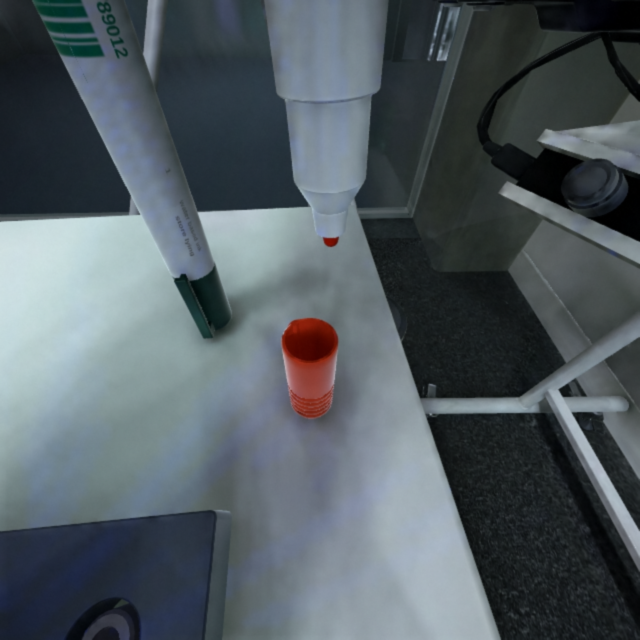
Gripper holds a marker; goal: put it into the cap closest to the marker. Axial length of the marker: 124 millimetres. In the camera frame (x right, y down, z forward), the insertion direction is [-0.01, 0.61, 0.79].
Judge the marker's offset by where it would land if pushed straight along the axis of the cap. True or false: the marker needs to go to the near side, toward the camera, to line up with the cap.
True

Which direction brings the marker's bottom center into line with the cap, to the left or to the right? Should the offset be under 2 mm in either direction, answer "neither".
left

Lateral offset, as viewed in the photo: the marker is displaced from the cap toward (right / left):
Right

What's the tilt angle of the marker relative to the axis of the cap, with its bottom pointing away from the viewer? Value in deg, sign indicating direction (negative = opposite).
-4.8

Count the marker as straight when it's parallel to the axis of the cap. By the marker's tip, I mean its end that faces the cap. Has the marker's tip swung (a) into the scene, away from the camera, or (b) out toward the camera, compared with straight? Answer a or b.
b

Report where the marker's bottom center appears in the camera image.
(330, 245)

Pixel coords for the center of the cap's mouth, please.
(309, 339)

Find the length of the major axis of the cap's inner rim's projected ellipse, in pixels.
50 px

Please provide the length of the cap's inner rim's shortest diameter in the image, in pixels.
41 px

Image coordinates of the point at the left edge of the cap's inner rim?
(284, 339)

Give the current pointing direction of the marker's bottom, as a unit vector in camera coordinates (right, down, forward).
[0.04, 0.67, 0.74]

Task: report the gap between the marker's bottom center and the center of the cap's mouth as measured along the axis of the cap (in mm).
27.2 mm

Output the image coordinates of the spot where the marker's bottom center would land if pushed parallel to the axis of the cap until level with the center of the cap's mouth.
(327, 315)

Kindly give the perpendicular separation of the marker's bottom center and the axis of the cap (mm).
10.5 mm
